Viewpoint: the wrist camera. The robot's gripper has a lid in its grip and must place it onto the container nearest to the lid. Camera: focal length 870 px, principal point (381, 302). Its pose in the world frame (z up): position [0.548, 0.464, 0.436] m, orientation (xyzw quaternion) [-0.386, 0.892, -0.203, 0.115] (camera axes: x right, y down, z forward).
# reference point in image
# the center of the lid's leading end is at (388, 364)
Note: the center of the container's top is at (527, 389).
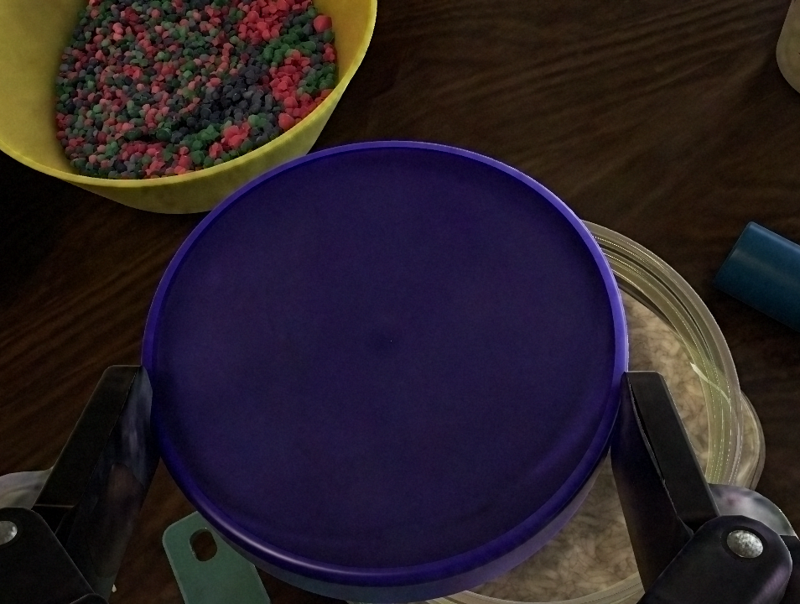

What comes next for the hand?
Shift the lid 29.0 mm to the right and 1.1 mm nearer to the camera. Then slide it straight on.

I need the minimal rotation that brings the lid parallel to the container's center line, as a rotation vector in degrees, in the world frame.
[0, -2, 0]

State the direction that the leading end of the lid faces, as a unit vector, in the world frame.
[-0.03, -0.01, -1.00]

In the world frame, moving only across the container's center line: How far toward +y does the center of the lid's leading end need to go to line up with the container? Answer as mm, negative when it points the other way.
-18.2

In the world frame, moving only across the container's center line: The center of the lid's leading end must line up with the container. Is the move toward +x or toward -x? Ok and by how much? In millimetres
-x, 22.6 mm
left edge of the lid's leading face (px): (167, 347)
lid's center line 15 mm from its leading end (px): (382, 332)
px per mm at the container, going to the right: 4.9
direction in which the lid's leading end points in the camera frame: [0.07, 0.47, 0.88]
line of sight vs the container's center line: 22°
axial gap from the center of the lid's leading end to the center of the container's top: 4.5 mm
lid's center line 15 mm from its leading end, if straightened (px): (384, 333)
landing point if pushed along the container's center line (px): (389, 372)
